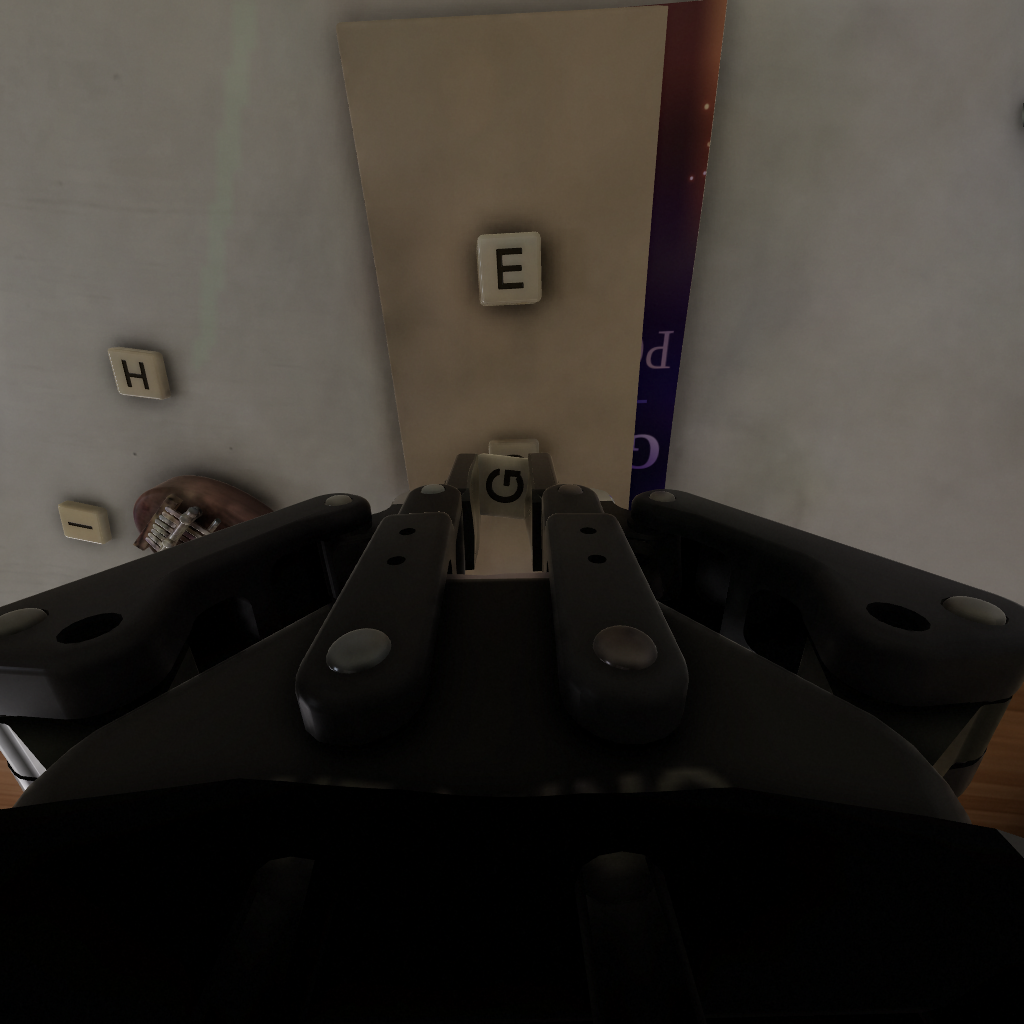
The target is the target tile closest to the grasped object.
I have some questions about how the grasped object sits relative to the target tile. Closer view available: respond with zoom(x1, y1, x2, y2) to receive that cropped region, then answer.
zoom(450, 410, 600, 560)
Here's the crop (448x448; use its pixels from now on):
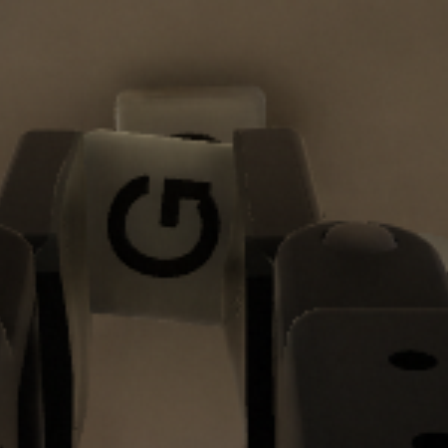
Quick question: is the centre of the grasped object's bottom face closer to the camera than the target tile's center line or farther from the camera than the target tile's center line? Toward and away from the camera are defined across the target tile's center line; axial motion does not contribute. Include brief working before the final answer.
Leading end at [164, 227], target tile at [192, 168]
Gap along the axis ≈ 29.8 mm
Pushed straight on, it lands at [172, 133]
Its miss has a component of 33.5 px closer to the camera
Scale that way ≈ 7.34 px/mm
Offset = 33.5 / 7.34 = 4.6 mm
=> Closer
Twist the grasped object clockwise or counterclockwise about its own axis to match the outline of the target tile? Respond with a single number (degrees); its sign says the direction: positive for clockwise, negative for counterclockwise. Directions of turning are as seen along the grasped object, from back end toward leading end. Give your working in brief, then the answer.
Across its leading end, its midline runs from [76, 217] to [253, 237]
Matched to the target tile, that would run from [75, 230] to [253, 224]
So it's rolled about 8° clockwise
=> -8
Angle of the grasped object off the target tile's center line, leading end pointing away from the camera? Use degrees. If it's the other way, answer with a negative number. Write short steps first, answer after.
If it were straight, the grasped object would be seen about 24° from end-on
It's seen about 5° from end-on
Its back end leans 24 - 5 = 19° closer to the camera, so its leading end points farther from the camera
=> 19
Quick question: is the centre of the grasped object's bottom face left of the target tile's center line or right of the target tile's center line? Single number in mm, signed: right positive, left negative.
-2.8
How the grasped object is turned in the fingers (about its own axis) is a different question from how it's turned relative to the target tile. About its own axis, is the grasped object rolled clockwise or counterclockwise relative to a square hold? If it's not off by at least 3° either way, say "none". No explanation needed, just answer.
Clockwise
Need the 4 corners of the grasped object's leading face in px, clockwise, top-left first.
[85, 127], [264, 148], [242, 324], [67, 304]
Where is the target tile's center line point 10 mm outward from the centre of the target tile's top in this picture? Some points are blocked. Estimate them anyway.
[191, 197]
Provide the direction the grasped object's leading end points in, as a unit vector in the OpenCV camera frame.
[0.00, -0.14, 0.99]
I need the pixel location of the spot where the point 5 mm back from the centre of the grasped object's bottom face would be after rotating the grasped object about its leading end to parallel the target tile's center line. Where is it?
[163, 246]
